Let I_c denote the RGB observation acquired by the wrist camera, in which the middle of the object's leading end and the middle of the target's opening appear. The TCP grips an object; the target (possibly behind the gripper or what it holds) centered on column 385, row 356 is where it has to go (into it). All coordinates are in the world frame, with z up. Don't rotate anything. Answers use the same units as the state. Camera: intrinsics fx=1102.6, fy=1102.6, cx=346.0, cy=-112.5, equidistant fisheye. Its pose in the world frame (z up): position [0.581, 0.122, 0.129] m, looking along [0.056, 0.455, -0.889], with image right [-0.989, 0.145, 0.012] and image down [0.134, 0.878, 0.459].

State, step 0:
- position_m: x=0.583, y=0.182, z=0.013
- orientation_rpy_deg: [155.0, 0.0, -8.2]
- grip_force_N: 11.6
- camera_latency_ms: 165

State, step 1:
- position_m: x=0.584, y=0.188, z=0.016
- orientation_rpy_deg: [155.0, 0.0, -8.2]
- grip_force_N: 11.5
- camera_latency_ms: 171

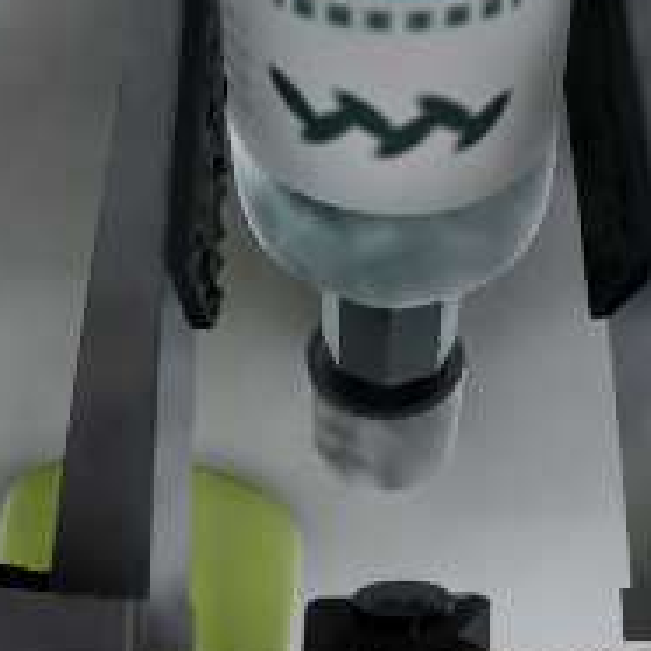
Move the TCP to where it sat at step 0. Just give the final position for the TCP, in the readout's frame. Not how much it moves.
x=0.583, y=0.182, z=0.013
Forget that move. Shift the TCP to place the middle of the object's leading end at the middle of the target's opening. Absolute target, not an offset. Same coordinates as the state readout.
x=0.585, y=0.195, z=0.014
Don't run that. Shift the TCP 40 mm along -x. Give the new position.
x=0.544, y=0.188, z=0.016
